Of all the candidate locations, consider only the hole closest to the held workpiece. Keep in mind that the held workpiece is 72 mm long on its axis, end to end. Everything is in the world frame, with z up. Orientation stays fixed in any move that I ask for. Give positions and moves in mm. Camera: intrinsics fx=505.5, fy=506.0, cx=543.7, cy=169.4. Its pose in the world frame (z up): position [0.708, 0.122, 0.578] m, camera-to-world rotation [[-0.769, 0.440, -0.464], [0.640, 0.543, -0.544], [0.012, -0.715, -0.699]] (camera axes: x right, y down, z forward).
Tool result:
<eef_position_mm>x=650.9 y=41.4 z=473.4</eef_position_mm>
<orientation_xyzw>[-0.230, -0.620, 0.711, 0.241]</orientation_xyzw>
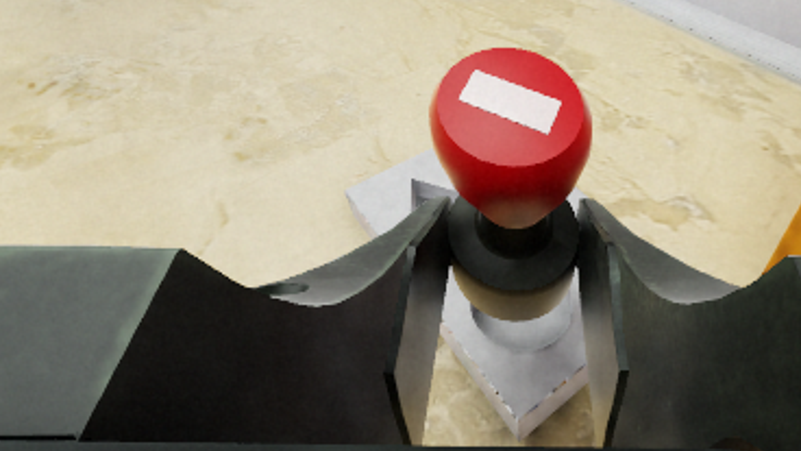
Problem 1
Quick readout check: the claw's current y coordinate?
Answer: 41.4 mm

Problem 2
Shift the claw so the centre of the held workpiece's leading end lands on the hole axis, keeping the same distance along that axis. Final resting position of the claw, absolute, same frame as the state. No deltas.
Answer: x=643.4 y=34.6 z=473.4
